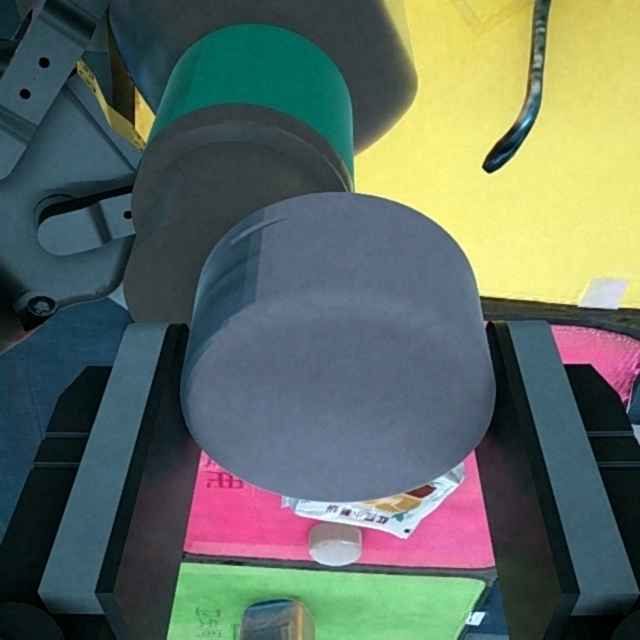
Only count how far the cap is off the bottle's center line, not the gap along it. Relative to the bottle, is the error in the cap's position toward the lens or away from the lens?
Toward the lens

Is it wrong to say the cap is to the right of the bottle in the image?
No

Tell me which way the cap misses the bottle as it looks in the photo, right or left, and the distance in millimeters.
Right, 16 millimeters

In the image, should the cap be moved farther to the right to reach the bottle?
No
